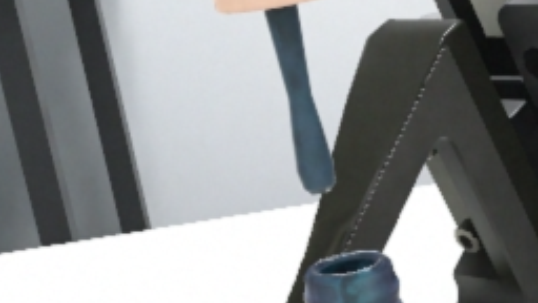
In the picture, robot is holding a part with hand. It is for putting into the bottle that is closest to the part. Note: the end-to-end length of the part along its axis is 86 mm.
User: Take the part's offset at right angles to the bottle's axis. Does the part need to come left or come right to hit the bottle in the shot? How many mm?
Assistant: Right, 1.5 mm
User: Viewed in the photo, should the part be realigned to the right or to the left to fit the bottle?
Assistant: Right
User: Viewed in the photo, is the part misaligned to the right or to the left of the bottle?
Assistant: Left
